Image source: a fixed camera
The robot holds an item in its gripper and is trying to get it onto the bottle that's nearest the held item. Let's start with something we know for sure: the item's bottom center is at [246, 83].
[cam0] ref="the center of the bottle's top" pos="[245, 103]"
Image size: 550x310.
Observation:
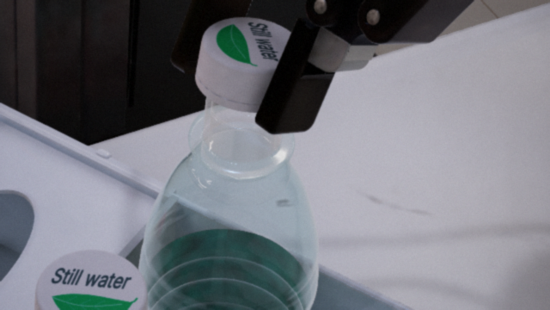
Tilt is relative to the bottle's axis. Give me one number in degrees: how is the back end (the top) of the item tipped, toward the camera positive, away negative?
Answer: -9°
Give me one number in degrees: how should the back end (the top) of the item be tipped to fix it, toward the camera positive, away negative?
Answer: +9°
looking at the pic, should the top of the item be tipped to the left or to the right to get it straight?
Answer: left
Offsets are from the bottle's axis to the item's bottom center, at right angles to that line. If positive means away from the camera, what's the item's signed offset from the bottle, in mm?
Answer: +2 mm
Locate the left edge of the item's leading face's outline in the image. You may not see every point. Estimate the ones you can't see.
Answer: [195, 76]
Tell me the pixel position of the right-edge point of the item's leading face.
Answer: [297, 90]
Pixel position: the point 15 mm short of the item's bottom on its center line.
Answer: [252, 43]
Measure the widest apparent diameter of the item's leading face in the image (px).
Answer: 103 px
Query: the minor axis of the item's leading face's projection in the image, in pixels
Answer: 56 px
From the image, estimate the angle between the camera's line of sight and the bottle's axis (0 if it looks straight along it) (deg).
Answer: 48°
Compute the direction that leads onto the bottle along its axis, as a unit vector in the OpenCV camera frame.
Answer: [-0.08, 0.72, 0.69]
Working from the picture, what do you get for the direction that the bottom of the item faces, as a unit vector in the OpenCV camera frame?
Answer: [-0.14, 0.81, 0.58]
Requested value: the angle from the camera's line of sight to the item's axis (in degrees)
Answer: 57°
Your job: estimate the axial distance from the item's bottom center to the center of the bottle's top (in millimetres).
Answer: 7 mm
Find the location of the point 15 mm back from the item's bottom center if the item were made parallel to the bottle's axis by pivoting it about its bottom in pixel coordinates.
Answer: [250, 47]
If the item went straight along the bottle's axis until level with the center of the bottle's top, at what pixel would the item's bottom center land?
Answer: [244, 99]
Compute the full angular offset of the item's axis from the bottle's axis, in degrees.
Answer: 9°
